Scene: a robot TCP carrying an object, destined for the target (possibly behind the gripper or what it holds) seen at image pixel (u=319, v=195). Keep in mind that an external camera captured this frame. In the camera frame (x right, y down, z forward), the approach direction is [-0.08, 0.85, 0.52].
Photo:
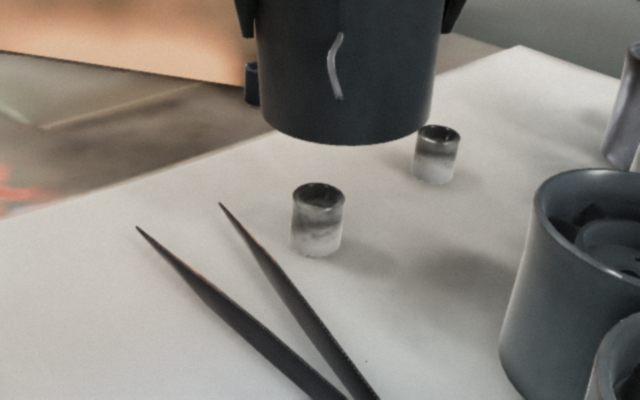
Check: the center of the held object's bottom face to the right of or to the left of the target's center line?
right
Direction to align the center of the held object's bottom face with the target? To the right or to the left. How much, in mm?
5 mm left
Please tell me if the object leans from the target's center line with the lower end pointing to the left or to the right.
right
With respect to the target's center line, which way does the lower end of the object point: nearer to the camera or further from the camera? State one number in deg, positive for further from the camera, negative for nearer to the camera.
1
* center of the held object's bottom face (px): (345, 107)
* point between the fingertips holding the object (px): (341, 6)
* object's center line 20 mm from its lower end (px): (347, 44)
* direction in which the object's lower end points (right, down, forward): [-0.01, 0.85, 0.53]
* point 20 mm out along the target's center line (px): (324, 141)
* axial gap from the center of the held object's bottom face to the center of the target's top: 32 mm
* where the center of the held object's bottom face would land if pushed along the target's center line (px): (335, 196)
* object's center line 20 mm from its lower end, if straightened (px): (352, 44)
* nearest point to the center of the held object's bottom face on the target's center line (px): (327, 106)
